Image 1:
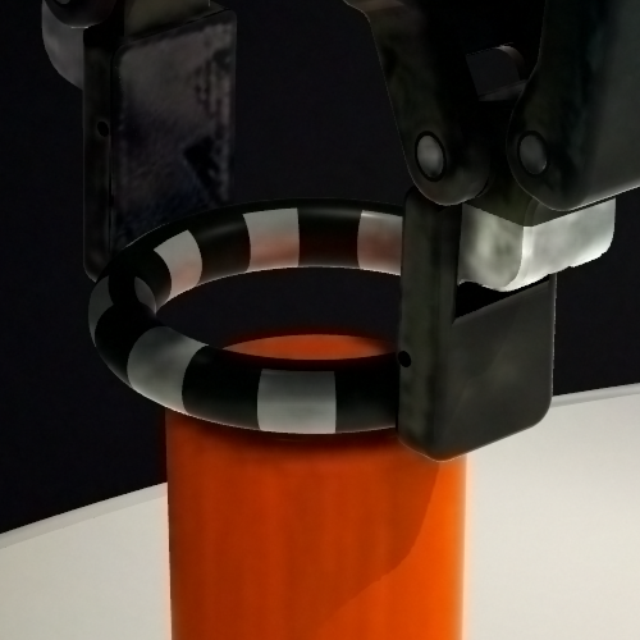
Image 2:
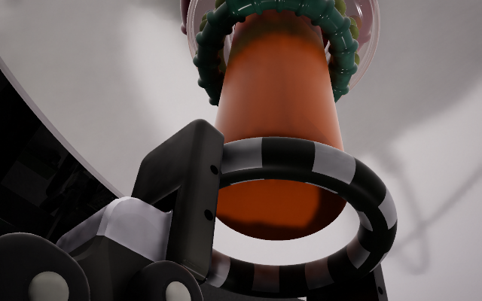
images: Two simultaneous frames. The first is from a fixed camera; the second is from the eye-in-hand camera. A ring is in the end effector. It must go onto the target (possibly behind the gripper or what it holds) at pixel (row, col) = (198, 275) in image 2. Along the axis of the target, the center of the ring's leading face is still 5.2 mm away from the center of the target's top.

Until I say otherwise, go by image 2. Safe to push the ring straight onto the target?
No. Tilt the ring's rear end 4 deg toward the viewer, pivoting on its leading end. Then guide it straight on.
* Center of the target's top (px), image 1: (317, 379)
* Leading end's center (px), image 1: (316, 344)
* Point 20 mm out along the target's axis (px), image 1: (317, 238)
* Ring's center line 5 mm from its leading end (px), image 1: (316, 310)
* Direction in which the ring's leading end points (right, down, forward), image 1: [-0.03, 0.91, 0.42]
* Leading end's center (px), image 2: (274, 214)
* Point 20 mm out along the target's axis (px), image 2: (274, 258)
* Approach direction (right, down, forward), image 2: [0.07, -0.63, 0.77]
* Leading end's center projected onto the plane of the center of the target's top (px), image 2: (274, 200)
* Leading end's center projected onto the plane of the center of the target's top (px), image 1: (316, 381)
